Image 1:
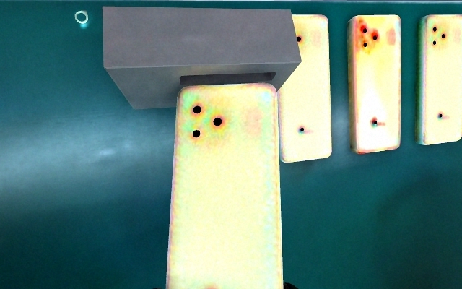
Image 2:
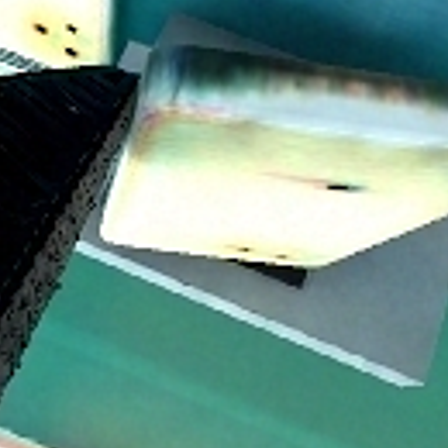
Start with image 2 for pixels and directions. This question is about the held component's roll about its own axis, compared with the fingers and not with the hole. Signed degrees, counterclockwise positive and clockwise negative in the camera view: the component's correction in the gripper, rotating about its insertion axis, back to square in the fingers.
-12°
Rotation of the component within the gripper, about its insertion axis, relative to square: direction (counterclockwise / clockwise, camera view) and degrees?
counterclockwise, 12°
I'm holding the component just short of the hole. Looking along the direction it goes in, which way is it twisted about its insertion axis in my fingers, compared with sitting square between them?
Counterclockwise
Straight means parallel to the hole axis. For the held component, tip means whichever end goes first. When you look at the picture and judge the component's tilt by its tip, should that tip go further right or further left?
The tip should go further right.
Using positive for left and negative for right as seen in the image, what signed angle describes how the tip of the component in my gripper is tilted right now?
8°
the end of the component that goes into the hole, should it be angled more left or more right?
right
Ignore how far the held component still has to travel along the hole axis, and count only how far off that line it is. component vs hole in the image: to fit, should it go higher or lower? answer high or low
high
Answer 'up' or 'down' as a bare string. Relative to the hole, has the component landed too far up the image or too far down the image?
down
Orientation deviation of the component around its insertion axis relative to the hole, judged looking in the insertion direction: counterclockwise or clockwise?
counterclockwise
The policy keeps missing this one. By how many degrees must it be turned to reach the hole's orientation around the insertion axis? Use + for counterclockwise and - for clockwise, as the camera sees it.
-16°
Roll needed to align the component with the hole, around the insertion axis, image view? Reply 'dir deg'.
cw 16
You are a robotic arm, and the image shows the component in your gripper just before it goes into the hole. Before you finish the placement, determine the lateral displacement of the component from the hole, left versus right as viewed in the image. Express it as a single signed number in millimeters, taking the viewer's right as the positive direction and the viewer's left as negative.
+1.4 mm
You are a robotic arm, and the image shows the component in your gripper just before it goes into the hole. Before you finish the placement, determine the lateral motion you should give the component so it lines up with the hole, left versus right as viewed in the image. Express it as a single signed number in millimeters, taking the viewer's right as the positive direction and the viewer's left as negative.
-1.4 mm
